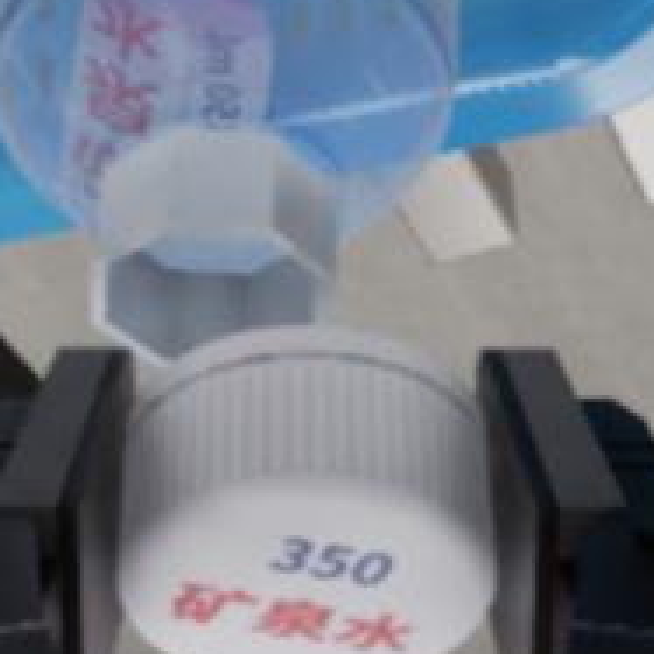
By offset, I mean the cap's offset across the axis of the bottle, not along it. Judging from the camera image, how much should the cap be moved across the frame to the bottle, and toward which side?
9.4 mm toward the left
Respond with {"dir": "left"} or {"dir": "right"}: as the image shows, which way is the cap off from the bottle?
{"dir": "right"}
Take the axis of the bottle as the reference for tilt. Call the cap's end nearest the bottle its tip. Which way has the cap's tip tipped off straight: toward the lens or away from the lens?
Away from the lens, by 3.4°.
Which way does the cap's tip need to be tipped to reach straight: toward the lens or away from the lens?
Toward the lens, by 3.4°.
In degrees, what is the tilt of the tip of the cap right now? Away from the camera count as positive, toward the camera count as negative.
+3.4°
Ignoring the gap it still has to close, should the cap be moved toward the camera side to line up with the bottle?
No
